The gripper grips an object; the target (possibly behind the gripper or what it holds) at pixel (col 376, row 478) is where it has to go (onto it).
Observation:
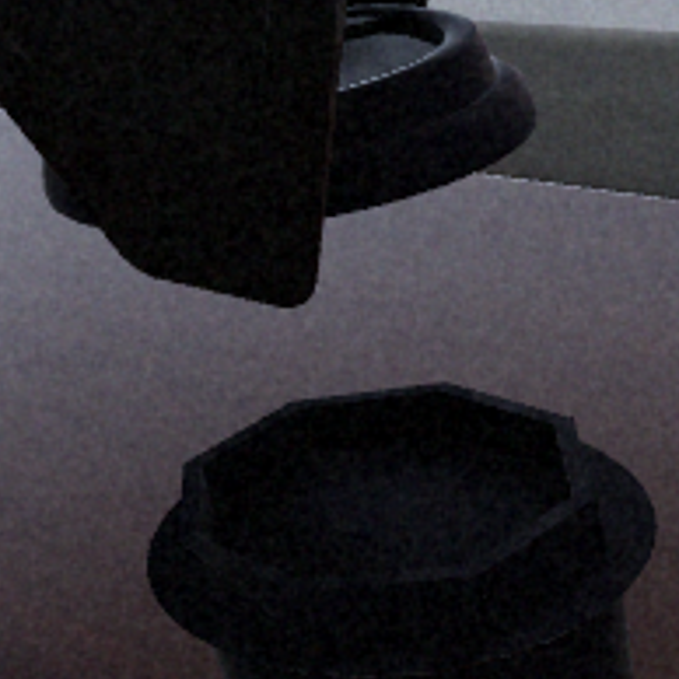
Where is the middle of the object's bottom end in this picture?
(283, 152)
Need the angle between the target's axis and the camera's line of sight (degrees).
62 deg
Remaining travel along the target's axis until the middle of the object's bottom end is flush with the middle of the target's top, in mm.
22.7 mm
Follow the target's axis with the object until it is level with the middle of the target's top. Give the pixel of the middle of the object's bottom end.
(352, 426)
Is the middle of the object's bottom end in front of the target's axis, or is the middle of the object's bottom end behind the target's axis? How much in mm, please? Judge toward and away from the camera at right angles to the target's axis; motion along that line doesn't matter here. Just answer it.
behind, 8.5 mm
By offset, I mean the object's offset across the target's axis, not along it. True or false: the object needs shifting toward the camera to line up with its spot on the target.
True
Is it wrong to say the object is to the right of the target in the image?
Yes
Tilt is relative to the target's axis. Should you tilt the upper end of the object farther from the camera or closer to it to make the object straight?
closer
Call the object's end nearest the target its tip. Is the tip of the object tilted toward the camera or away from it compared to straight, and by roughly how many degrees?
Toward the camera, 4°
